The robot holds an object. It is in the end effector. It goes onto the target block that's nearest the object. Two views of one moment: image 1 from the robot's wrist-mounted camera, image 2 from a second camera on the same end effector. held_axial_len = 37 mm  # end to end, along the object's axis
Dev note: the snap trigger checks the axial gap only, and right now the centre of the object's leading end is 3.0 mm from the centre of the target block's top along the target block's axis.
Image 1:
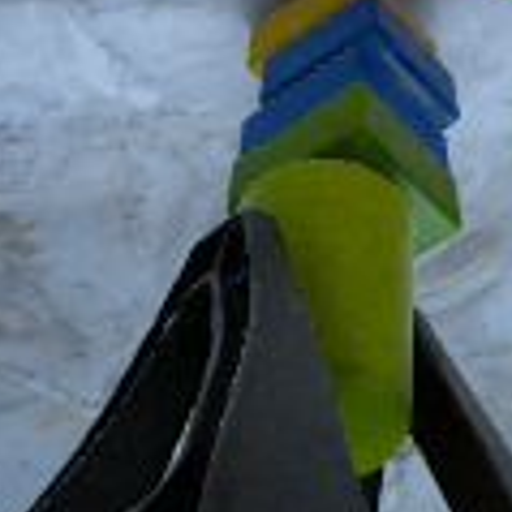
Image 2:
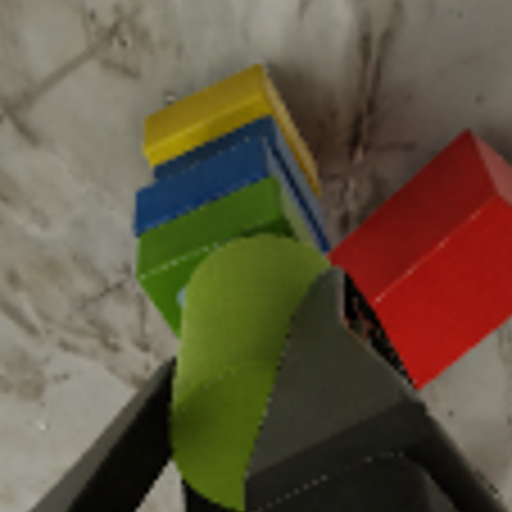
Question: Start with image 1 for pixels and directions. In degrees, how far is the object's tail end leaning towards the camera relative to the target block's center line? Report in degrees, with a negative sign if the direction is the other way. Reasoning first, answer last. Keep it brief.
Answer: If it were straight, the object would be seen about 41° from end-on
It's seen about 46° from end-on
Its tail end leans 46 - 41 = 5° away from the camera, so its leading end points towards the camera
Answer: -5
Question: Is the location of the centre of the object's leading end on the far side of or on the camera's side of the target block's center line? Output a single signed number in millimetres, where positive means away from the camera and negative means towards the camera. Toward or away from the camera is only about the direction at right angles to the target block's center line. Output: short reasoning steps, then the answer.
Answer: Image 1: leading end at [326, 220], target block at [346, 223]
Image 2: leading end at [265, 303], target block at [242, 305]
Let g be the gap along the axis, d the offset away from image 1's camera, and s the offset to the right in image 1
s ≈ -3.2 mm
In image 1 it looks -0.6 mm out along the axis: 0.66 g + 0.75 d + 0.01 s = -0.6
In image 2 it looks 4.1 mm across the axis (right is positive): -0.96 d - 0.27 s = 4.1
Solving: g = 3.0 mm, d = -3.4 mm
Answer: -3.4
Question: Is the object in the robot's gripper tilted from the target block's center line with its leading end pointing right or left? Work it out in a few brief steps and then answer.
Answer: Leading end at [326, 220]
20 mm back along its center line: [315, 321]
If it were straight, that would be at [324, 313]
The difference has a component of 10.0 px left
At about 6.94 px/mm, that's 10.0 / 6.94 = 1.4 mm
Its tail end leans asin(1.4 / 20) = 4° that way, so its leading end points right
Answer: Right
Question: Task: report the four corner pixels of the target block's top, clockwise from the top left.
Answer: [221, 217], [360, 124], [466, 230], [333, 311]
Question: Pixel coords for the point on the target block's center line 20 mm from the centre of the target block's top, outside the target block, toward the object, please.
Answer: [347, 314]
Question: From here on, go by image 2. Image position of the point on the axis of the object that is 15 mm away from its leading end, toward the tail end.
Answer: [265, 354]
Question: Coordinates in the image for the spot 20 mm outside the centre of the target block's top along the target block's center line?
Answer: [248, 381]
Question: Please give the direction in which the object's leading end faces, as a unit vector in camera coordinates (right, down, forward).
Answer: [0.01, -0.53, 0.85]
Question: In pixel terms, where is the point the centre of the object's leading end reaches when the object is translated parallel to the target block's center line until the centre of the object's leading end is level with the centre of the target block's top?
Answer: [264, 293]
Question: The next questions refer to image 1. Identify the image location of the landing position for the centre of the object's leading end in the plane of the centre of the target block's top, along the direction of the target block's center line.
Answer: [326, 208]
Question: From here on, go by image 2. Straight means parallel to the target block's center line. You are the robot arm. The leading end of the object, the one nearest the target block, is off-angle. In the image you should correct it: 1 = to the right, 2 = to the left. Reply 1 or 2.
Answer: 2
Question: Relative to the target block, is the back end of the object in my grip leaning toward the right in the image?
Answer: No
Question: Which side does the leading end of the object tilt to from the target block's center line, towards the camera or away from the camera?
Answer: Away
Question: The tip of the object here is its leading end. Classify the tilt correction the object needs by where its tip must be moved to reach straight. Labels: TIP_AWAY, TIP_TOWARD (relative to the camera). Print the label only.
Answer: TIP_TOWARD
